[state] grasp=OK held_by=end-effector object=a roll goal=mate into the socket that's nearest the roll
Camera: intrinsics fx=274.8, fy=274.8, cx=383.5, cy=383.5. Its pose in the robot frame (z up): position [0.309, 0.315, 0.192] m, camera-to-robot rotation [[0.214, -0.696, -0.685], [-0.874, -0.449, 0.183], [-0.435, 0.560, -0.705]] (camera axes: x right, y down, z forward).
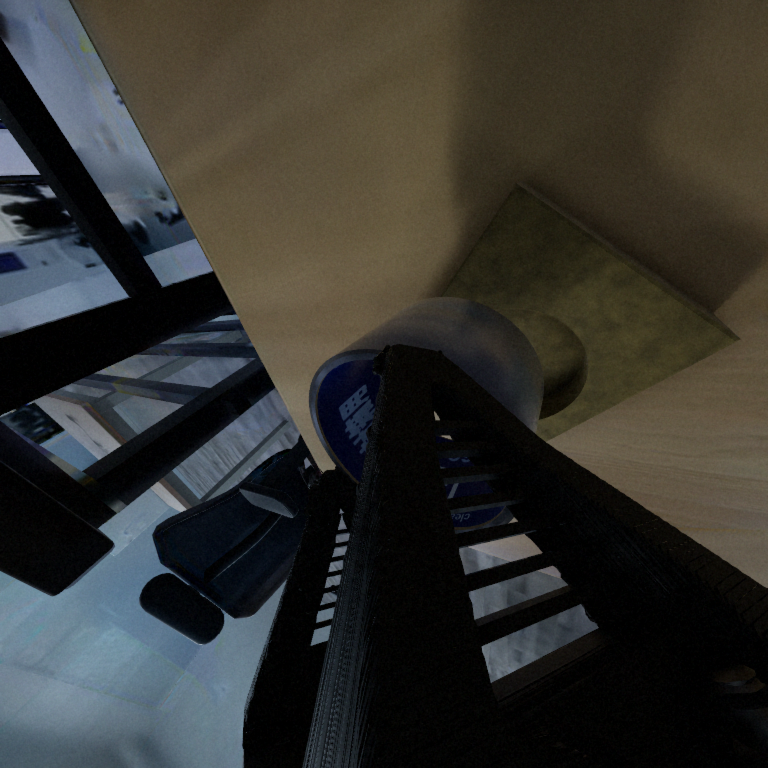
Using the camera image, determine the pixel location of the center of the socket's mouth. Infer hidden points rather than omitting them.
[506, 371]

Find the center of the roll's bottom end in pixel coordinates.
[447, 381]

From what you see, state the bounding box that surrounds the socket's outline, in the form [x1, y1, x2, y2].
[441, 307, 588, 422]

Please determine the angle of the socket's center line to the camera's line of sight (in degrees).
32.6°

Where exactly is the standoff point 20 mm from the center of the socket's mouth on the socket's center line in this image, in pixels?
[502, 389]

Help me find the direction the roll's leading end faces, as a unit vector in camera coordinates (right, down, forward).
[0.51, -0.51, 0.70]

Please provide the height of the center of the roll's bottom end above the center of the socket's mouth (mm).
51.3 mm

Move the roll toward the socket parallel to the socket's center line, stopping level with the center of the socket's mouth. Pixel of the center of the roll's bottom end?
[469, 336]

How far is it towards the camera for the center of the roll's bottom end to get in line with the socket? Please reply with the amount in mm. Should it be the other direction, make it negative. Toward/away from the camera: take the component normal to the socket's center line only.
-17.6

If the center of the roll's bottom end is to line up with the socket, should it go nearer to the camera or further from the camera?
Further

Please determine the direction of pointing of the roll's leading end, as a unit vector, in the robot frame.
[-0.02, -0.09, -1.00]

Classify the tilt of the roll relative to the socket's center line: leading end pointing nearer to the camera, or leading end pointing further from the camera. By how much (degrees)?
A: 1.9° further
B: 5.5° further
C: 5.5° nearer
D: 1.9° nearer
A

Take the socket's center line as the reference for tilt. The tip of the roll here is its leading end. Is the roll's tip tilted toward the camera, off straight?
No.

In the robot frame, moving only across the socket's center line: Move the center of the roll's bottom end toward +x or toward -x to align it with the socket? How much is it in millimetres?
-x, 12.2 mm

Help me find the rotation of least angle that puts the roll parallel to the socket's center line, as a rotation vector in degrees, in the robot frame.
[5, -1, 0]

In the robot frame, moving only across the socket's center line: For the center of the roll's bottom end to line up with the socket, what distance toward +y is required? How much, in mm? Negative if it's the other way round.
-30.6

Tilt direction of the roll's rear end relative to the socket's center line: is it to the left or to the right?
Left

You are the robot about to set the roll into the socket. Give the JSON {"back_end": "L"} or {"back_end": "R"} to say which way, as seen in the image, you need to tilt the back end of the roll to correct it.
{"back_end": "R"}
